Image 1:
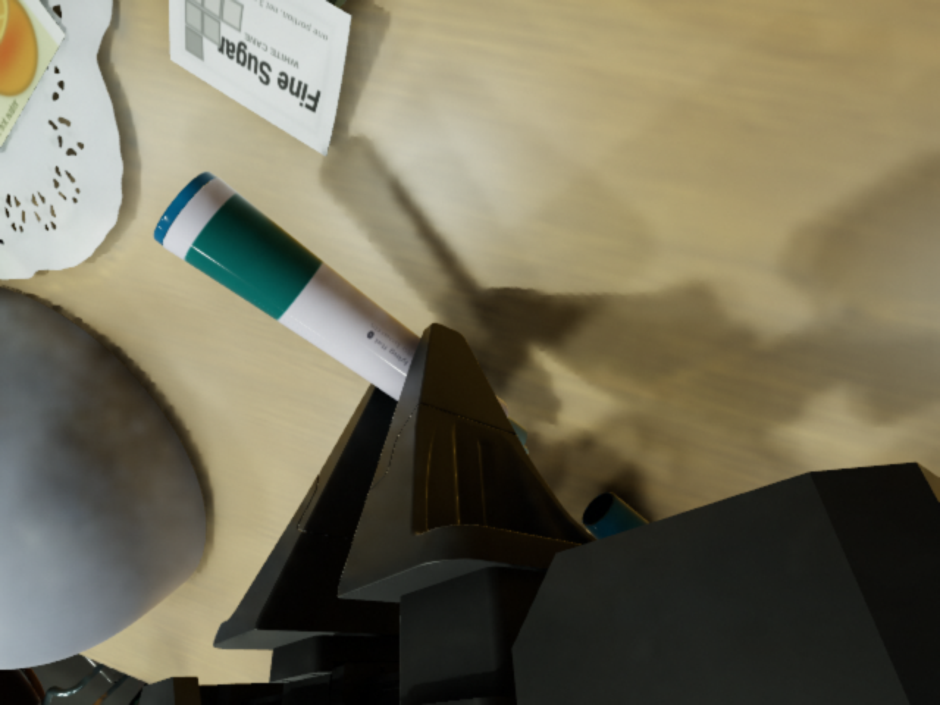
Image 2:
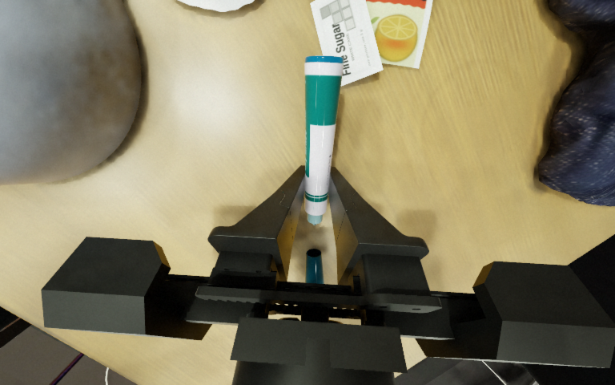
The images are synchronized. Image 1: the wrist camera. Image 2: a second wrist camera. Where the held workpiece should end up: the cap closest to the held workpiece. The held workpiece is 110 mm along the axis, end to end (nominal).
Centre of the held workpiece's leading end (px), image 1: (526, 455)
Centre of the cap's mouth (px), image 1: (597, 508)
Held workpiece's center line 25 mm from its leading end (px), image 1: (463, 409)
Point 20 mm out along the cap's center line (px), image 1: (552, 465)
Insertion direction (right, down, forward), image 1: [0.72, 0.69, 0.10]
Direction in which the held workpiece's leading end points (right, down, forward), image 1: [0.74, 0.58, 0.34]
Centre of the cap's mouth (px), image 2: (313, 252)
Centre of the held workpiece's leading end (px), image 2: (314, 224)
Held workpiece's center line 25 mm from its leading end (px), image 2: (316, 198)
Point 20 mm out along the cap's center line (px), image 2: (312, 232)
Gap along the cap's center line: 30 mm
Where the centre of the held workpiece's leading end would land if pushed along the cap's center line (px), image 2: (315, 257)
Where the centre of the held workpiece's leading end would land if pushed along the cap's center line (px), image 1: (597, 522)
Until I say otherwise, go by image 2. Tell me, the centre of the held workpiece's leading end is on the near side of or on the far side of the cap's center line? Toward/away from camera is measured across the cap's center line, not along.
Near side
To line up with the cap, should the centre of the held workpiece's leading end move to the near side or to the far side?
Far side
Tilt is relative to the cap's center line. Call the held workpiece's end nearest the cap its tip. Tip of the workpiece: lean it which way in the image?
Right
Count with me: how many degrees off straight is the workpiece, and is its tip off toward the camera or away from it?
15 degrees, away from the camera.
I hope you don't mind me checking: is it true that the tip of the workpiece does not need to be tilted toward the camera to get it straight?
No
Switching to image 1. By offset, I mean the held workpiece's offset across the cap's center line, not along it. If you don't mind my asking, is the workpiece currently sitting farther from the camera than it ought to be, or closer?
closer
